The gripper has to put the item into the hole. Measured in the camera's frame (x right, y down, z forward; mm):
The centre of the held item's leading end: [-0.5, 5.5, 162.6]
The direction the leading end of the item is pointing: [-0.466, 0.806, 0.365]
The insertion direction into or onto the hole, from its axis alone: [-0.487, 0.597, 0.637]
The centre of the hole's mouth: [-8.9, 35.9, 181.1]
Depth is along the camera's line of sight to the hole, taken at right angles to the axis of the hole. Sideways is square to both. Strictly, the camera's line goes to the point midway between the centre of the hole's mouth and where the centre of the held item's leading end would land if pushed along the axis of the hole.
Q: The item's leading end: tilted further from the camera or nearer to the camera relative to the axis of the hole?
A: nearer

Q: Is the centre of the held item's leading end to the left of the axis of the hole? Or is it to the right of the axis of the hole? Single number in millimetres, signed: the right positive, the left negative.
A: -13

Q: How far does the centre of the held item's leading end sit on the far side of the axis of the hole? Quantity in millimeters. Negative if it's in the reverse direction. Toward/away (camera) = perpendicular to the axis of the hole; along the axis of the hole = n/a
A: 3
